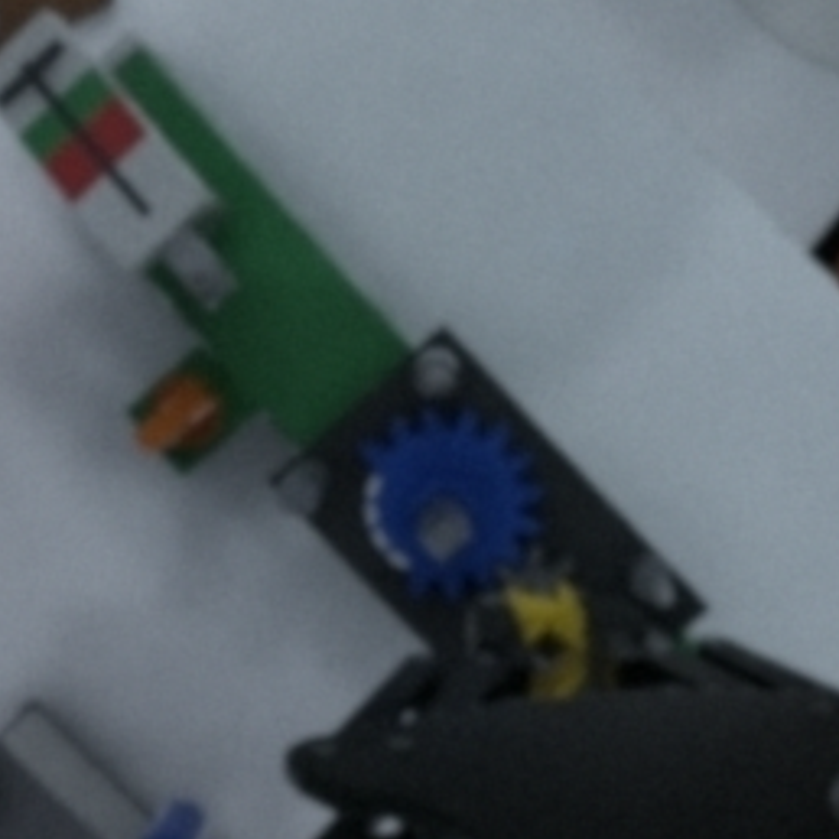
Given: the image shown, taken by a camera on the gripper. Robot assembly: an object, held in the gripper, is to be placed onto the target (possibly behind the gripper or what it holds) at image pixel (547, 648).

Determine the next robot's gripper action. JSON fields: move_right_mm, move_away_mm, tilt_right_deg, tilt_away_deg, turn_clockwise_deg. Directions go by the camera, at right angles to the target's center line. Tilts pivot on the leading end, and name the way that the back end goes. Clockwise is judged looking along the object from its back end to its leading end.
{"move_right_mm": 1.5, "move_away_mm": 2.2, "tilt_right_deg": -6, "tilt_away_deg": 10, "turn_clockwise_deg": 0}
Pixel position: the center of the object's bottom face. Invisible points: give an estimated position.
(539, 647)
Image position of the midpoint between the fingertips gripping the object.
(545, 640)
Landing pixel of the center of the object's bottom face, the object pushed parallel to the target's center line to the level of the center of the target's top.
(537, 642)
